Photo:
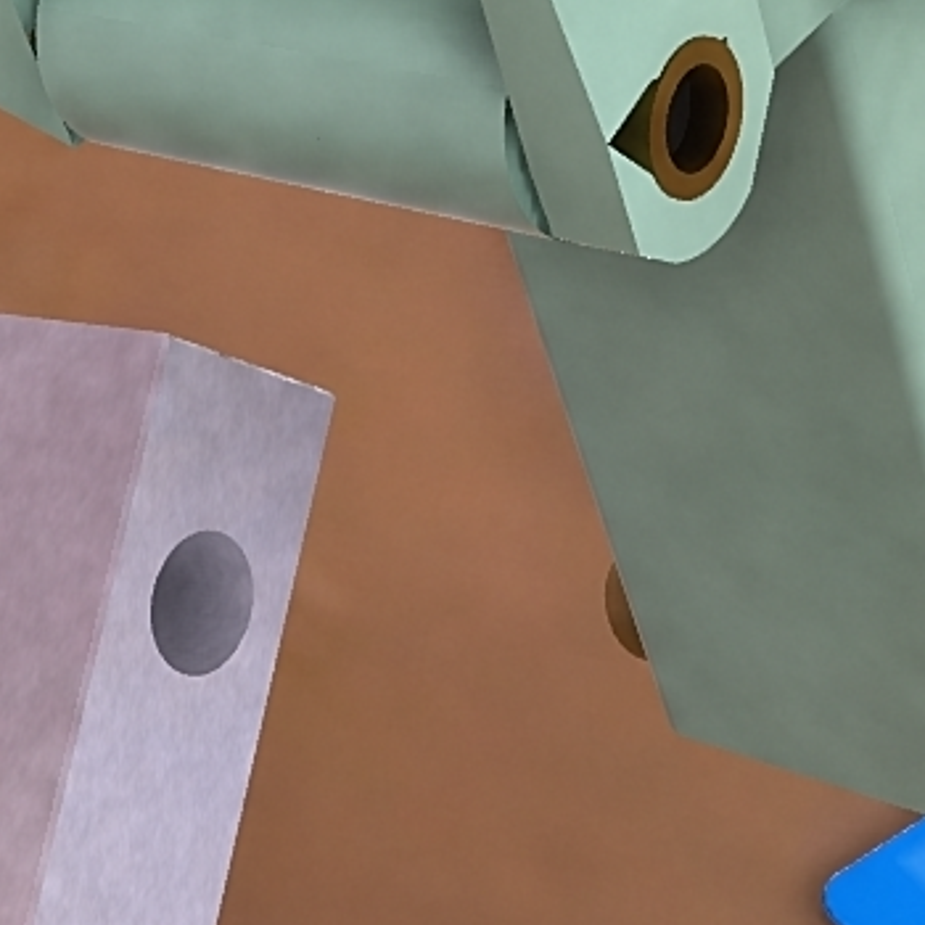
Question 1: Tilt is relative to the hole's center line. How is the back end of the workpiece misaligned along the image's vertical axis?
Tilted up

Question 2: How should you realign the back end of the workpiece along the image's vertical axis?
Tilt it down

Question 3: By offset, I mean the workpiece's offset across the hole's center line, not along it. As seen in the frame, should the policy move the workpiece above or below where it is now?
Below

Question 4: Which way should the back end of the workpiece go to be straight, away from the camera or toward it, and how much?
Away from the camera, 11.6 degrees.

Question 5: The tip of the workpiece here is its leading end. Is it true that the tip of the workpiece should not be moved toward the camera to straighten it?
No

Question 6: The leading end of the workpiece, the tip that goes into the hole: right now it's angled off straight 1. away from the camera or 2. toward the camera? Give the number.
1

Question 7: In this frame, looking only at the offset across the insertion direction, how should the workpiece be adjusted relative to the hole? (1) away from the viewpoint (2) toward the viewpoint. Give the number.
2

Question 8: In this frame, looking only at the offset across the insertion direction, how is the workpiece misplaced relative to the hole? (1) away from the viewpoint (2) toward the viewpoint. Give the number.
1

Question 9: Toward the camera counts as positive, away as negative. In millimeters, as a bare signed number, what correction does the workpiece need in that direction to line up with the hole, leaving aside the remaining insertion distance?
1.1
